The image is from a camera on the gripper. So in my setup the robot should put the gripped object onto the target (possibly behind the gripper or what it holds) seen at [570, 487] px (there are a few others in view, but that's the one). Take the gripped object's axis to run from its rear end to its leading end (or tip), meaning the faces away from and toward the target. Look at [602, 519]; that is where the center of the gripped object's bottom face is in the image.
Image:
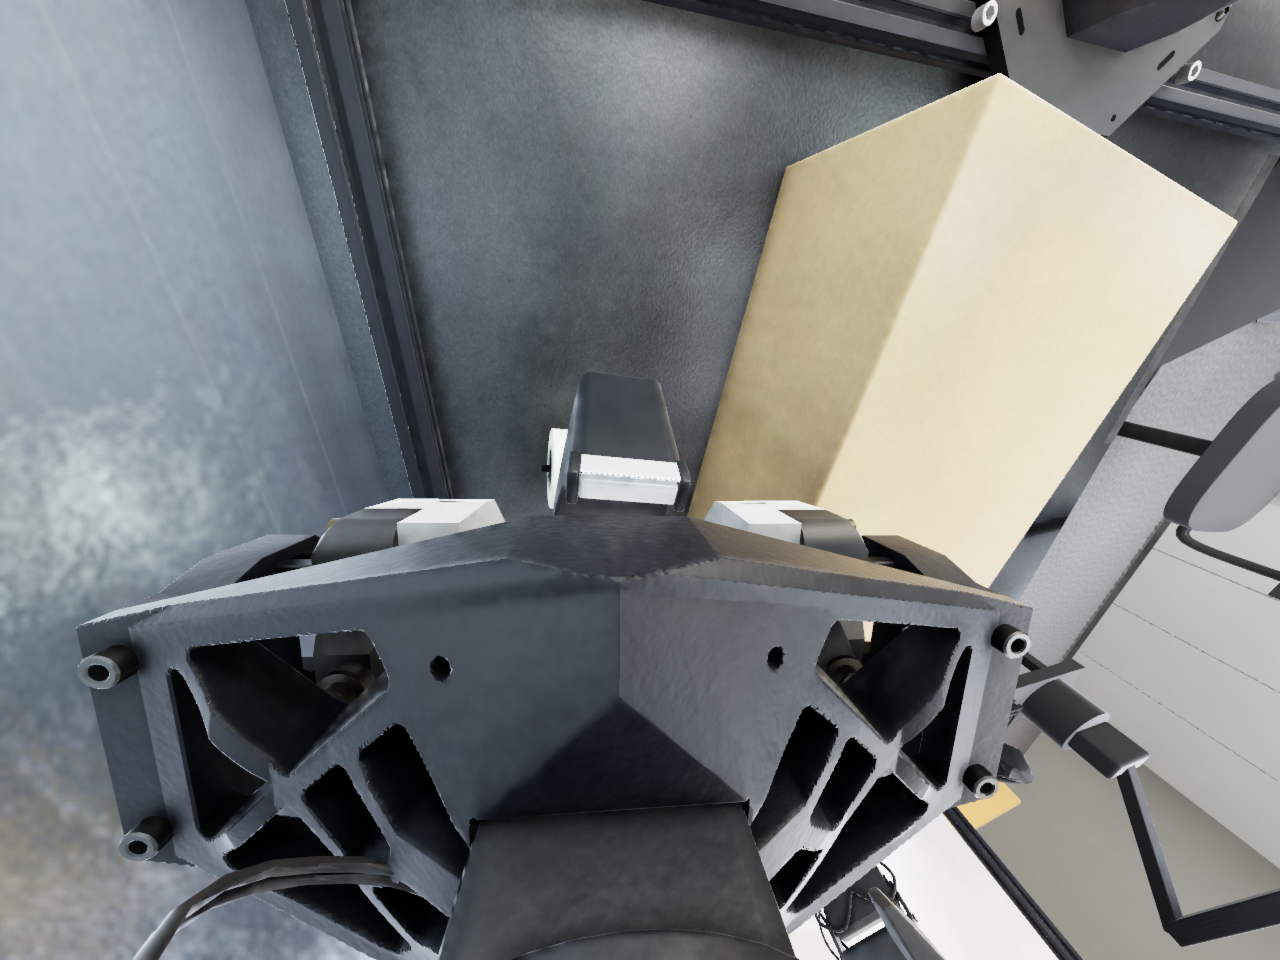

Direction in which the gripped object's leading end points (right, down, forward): [-0.08, -0.60, 0.80]
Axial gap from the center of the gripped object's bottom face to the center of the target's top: 38.1 mm
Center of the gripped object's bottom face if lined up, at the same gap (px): [578, 521]
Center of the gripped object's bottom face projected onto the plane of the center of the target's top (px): [590, 485]

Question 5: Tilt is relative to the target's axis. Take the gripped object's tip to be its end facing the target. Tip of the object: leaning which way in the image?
Right

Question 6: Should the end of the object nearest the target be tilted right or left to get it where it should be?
left

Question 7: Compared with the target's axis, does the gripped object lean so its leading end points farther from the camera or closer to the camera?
Closer

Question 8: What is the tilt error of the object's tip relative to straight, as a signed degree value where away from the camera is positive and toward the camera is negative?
-8°

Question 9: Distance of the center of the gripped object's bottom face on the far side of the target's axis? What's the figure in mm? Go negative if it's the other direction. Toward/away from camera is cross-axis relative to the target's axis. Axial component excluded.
3.0

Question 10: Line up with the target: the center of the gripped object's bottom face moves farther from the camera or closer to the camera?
Closer
